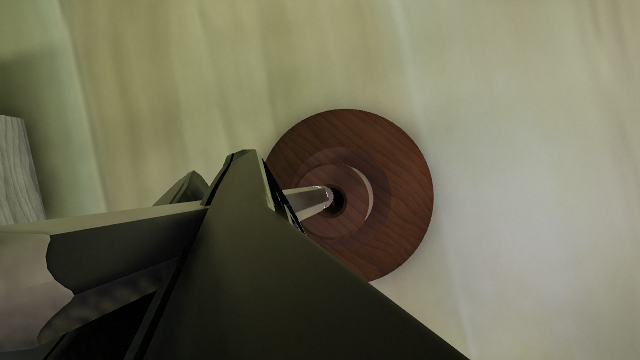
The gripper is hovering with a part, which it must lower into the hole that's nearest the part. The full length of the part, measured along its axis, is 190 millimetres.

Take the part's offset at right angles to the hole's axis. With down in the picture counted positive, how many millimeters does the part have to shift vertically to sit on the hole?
1.5 mm
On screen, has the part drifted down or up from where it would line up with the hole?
Up
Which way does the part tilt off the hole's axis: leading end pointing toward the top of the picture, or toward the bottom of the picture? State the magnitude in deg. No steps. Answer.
0 degrees
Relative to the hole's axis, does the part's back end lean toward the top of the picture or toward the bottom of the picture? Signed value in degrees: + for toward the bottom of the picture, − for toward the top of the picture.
0
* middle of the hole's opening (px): [330, 201]
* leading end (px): [323, 196]
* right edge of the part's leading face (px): [333, 196]
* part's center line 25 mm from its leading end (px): [314, 199]
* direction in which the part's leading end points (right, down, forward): [0.12, -0.01, 0.99]
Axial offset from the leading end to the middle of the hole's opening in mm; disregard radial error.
Hard to tell from nearly end-on: probably 0 to 13 mm. A side view would settle it.
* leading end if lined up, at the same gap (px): [329, 201]
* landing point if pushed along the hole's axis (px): [323, 196]
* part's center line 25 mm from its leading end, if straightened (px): [313, 198]
